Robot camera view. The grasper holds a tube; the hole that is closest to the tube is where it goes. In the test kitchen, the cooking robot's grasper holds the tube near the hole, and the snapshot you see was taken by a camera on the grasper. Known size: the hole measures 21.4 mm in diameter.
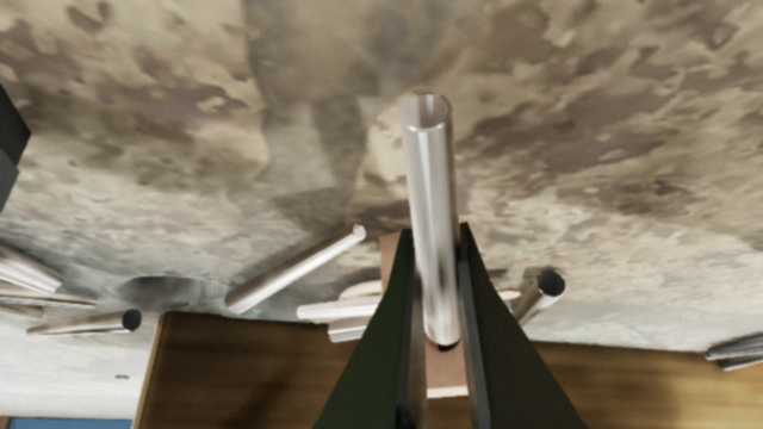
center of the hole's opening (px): x=442, y=330
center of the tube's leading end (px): x=444, y=324
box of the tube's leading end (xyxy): [423, 304, 465, 345]
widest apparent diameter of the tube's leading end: 42 px
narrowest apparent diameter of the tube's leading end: 40 px
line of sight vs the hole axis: 20°
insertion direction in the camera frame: [0.41, 0.42, 0.81]
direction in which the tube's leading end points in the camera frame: [0.15, 0.48, 0.87]
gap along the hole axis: 5 mm
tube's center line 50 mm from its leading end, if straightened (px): x=408, y=297
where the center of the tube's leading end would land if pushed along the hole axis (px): x=447, y=326

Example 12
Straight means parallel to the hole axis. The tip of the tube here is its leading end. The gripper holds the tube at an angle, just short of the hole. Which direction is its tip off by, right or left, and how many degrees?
Left, 16 degrees

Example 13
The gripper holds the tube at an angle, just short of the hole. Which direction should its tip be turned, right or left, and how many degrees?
Right, 16 degrees

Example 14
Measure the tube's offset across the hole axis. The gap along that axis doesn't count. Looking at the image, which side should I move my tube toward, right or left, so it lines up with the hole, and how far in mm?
Left, 3 mm

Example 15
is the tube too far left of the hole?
no

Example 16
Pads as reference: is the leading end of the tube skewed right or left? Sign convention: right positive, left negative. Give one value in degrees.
0

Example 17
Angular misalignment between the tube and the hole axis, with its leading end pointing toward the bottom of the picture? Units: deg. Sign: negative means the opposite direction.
2

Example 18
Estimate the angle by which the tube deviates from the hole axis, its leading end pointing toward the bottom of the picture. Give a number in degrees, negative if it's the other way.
2

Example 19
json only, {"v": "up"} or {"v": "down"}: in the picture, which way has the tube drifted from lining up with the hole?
{"v": "up"}

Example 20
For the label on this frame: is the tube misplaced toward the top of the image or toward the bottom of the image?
Top
